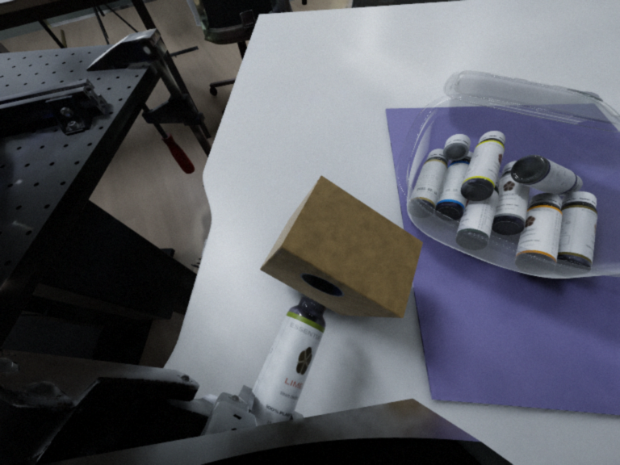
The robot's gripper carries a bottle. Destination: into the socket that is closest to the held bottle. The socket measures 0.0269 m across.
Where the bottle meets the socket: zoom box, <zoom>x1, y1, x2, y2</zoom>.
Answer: <zoom>210, 225, 450, 465</zoom>
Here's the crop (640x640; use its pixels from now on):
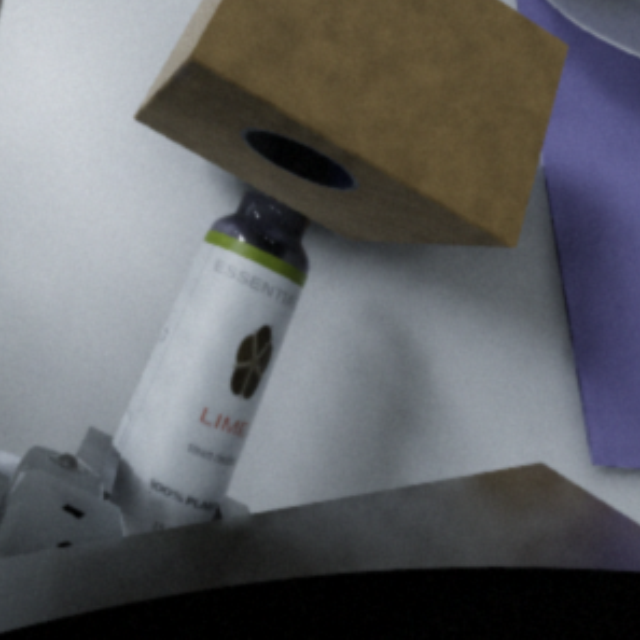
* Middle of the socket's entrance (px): (298, 160)
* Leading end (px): (276, 207)
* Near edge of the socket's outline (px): (304, 145)
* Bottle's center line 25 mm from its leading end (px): (229, 321)
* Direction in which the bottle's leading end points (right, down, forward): [0.40, -0.82, 0.41]
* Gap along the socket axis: 11.2 mm
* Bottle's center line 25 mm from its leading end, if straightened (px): (226, 319)
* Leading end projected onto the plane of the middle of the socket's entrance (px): (296, 162)
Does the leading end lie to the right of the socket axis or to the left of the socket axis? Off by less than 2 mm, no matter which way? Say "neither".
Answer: neither
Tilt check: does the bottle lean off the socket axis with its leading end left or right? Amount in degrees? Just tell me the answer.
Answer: 1 degree left
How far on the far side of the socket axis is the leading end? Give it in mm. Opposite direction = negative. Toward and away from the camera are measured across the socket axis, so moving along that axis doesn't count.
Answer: 2.1
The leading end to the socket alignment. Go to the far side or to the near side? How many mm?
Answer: 2.1 mm to the near side
